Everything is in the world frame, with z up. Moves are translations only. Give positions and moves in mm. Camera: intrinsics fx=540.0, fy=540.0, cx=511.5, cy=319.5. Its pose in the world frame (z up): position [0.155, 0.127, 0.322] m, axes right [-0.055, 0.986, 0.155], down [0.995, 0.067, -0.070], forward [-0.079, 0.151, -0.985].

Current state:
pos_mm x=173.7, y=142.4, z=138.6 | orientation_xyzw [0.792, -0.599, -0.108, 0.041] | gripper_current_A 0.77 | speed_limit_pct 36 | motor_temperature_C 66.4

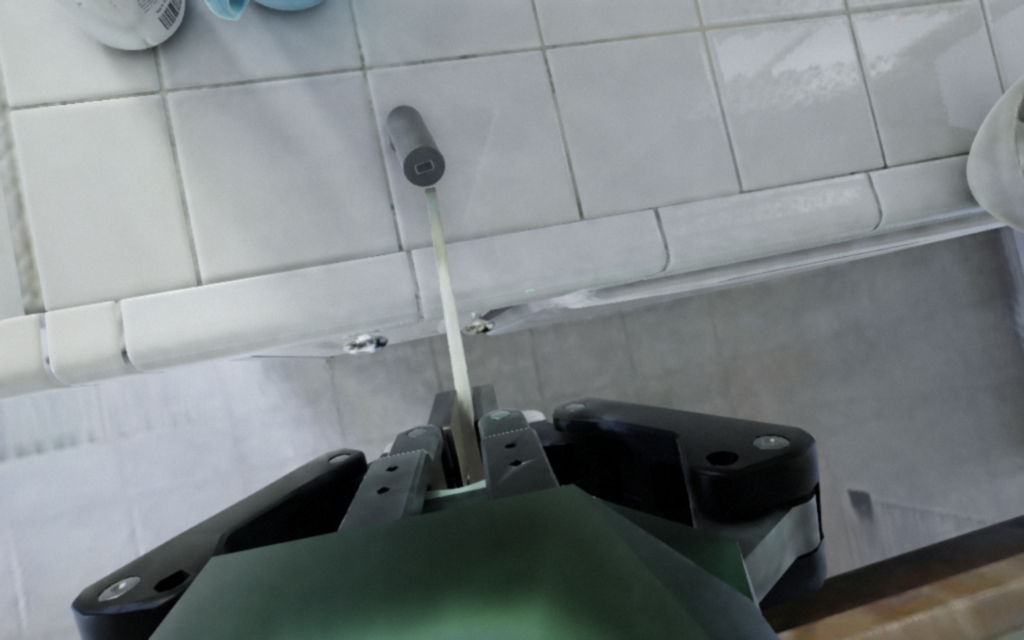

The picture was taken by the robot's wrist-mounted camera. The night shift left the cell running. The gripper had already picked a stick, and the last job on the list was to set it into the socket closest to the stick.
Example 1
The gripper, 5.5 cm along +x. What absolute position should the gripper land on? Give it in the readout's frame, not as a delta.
x=228.7, y=142.4, z=138.6
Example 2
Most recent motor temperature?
66.4 C
